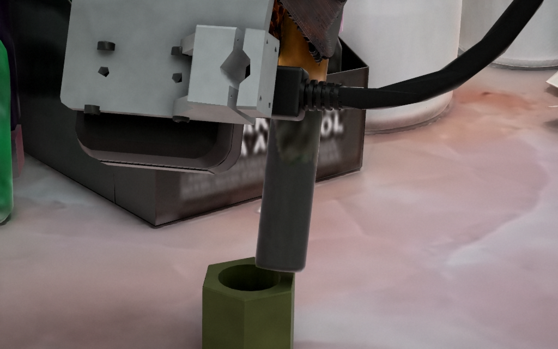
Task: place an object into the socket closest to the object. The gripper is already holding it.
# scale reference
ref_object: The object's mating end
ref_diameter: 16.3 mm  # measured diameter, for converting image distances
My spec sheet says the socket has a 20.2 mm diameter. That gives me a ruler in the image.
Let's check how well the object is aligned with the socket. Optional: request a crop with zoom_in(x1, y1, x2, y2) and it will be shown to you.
zoom_in(170, 50, 440, 320)
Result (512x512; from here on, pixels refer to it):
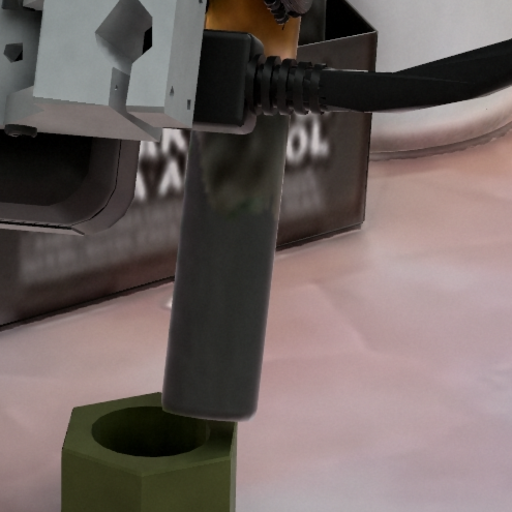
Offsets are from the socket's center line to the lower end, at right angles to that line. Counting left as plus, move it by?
10 mm
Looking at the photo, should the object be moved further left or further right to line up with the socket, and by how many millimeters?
Further left, 10 mm
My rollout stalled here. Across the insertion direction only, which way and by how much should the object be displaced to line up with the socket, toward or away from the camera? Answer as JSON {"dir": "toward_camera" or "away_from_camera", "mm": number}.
{"dir": "away_from_camera", "mm": 3}
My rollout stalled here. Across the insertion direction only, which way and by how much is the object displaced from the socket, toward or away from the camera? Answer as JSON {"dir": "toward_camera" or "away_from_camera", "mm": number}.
{"dir": "toward_camera", "mm": 3}
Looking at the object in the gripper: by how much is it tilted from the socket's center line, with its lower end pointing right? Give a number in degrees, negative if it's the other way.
-5
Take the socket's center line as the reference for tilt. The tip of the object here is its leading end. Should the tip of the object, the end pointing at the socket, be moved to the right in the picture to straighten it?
Yes
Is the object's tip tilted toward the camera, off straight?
Yes.
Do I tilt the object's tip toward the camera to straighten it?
No.
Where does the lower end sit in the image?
[208, 414]
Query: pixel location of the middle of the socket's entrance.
[150, 431]
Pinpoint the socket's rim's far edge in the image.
[151, 406]
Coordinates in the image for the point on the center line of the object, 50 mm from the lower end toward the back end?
[241, 120]
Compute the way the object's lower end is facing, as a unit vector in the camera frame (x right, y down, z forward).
[-0.11, 0.99, 0.06]
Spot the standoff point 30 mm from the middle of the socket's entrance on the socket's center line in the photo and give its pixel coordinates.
[153, 268]
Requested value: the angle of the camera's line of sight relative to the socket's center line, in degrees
65°
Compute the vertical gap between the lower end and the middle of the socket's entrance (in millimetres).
5 mm
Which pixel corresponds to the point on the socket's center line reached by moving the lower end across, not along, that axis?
[150, 405]
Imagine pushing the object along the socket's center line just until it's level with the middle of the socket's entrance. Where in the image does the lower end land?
[207, 440]
